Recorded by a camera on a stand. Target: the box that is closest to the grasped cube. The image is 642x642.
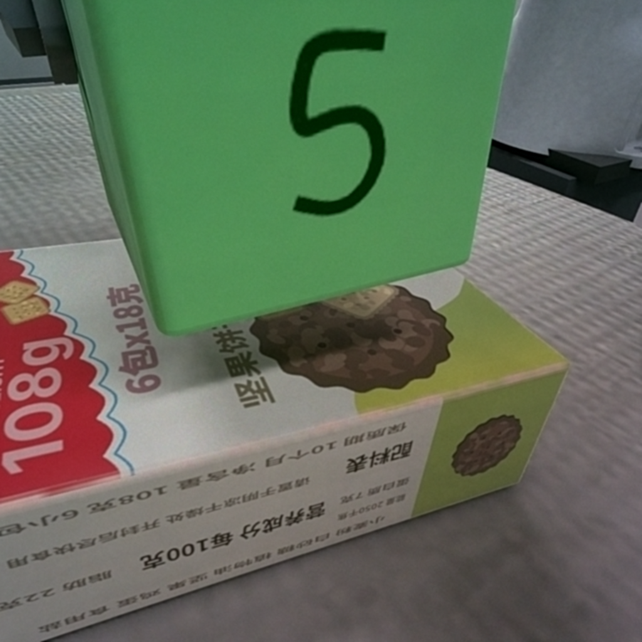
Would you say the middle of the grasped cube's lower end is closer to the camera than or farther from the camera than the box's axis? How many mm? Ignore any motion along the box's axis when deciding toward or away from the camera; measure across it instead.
Closer, 3 mm

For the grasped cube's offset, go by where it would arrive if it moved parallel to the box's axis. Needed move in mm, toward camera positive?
-3 mm
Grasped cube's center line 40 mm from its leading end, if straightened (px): (278, 61)
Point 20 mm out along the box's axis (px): (245, 239)
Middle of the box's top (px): (245, 303)
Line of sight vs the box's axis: 57°

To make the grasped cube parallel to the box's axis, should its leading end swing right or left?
Left

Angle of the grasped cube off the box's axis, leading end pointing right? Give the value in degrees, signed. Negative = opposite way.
5
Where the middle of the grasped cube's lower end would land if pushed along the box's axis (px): (271, 310)

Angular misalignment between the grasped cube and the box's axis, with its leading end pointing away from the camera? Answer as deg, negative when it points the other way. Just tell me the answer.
1

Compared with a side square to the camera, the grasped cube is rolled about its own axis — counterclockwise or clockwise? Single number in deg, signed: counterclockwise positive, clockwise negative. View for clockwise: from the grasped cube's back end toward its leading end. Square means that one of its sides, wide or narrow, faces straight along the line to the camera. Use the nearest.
18
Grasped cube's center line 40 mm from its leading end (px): (263, 62)

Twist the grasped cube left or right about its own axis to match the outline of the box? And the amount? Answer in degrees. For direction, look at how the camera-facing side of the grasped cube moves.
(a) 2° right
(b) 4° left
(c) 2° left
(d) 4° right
c

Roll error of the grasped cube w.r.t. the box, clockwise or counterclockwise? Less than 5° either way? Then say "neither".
neither
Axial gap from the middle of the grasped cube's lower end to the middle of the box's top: 24 mm
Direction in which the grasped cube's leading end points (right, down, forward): [0.00, 0.81, 0.59]
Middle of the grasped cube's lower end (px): (273, 233)
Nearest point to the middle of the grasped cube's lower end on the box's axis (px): (245, 227)
